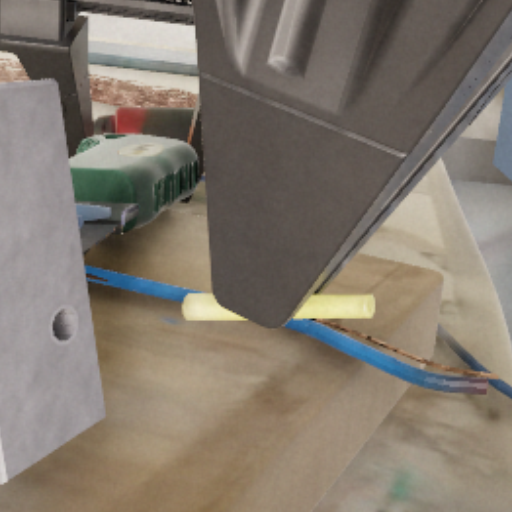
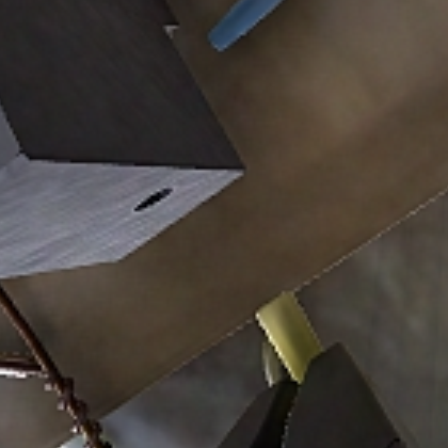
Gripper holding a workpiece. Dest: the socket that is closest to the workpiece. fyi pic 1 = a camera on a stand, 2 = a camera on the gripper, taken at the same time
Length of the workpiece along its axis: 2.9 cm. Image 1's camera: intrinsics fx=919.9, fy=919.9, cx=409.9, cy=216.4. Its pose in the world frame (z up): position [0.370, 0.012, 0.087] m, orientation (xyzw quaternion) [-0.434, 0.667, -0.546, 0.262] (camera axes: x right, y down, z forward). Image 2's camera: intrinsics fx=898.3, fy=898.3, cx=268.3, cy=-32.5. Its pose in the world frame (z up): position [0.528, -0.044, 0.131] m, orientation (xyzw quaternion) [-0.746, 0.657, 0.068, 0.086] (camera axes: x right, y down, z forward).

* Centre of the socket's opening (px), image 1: (64, 325)
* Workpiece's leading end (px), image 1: (189, 306)
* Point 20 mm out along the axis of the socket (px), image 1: (183, 327)
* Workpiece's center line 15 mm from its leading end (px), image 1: (282, 306)
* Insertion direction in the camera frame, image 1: [-0.95, 0.02, 0.31]
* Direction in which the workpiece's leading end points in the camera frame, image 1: [-0.95, 0.03, 0.31]
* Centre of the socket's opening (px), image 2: (154, 198)
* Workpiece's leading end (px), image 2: (272, 301)
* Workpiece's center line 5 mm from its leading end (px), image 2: (297, 344)
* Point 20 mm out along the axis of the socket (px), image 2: (239, 358)
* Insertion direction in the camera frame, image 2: [-0.51, -0.78, 0.37]
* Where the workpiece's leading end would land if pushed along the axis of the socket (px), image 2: (197, 166)
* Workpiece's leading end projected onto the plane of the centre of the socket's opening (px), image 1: (92, 305)

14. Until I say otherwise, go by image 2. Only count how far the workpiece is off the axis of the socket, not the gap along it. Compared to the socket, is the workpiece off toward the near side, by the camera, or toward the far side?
Toward the near side, 3.3 mm.

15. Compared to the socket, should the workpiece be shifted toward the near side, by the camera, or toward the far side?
Toward the far side, 3.3 mm.

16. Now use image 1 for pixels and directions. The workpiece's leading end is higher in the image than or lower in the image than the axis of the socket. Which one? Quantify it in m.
0.0031 m higher

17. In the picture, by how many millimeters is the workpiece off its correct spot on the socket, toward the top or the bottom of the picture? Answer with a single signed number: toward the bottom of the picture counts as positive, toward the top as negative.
-3.1 mm

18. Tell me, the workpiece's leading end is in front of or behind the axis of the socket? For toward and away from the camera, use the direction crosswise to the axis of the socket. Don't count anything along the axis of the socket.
Behind
